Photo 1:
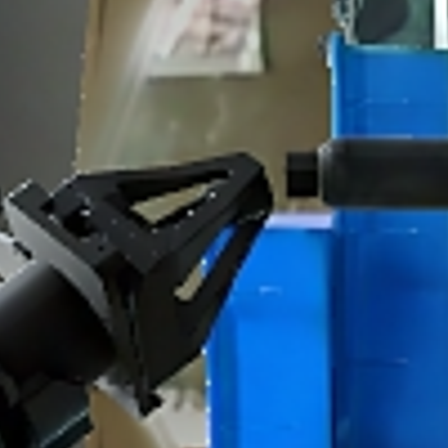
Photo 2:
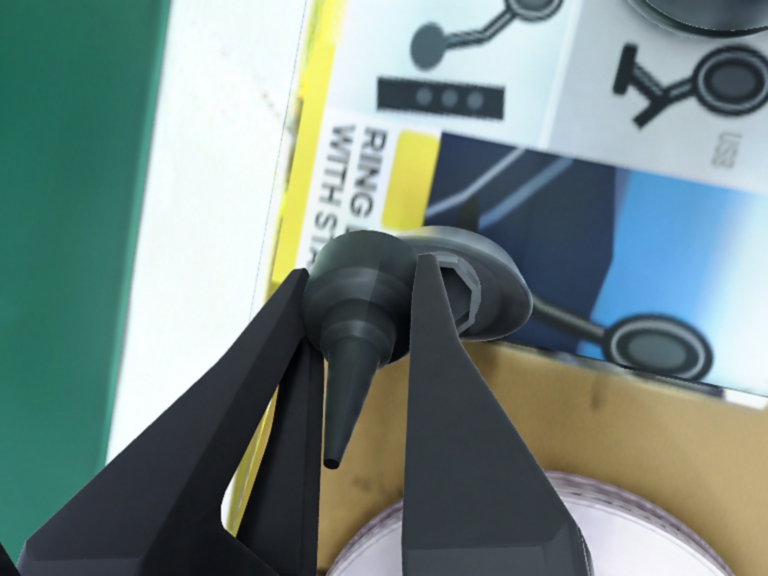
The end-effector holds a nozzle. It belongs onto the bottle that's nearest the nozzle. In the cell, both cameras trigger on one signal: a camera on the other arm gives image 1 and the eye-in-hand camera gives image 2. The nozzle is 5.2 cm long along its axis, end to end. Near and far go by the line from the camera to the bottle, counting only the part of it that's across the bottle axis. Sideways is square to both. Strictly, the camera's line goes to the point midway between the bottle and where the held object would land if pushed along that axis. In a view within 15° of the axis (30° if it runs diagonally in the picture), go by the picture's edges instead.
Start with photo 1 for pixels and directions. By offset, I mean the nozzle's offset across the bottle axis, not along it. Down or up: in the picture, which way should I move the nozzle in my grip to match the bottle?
up
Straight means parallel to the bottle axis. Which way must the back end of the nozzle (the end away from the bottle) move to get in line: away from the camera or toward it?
Away from the camera
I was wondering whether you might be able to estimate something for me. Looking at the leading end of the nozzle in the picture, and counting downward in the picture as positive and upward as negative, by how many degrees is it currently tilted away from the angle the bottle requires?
-20°
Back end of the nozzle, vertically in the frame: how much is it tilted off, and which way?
20°, down
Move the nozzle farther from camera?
No
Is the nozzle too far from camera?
Yes
